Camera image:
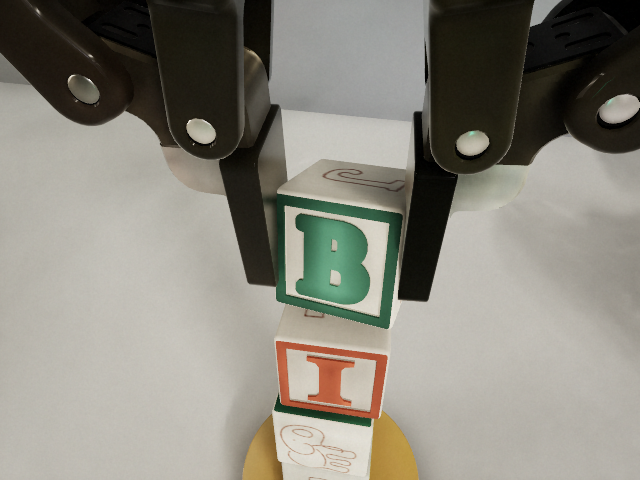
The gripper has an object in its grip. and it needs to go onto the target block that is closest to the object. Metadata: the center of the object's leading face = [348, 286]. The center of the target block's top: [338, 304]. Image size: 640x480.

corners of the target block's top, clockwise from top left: [296, 264], [393, 274], [391, 354], [272, 339]
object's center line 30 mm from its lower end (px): [355, 180]
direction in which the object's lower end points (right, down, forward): [-0.02, 0.90, 0.44]
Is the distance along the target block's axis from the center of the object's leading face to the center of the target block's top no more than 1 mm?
no
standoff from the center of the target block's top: 6.8 mm
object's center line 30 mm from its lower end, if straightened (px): [354, 189]
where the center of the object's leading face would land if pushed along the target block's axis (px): [347, 304]
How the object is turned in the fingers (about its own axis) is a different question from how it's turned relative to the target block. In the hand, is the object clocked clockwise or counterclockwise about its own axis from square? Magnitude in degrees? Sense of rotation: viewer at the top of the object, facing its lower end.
clockwise, 13 deg
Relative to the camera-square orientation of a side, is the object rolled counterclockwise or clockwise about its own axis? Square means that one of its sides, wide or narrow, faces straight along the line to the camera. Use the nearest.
clockwise
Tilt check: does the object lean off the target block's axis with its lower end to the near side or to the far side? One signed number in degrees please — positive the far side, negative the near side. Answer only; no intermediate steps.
-10
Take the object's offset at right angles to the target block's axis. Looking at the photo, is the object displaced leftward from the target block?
No
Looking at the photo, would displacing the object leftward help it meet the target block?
Yes
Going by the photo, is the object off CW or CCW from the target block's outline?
It's off 12° CW.
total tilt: 10 deg
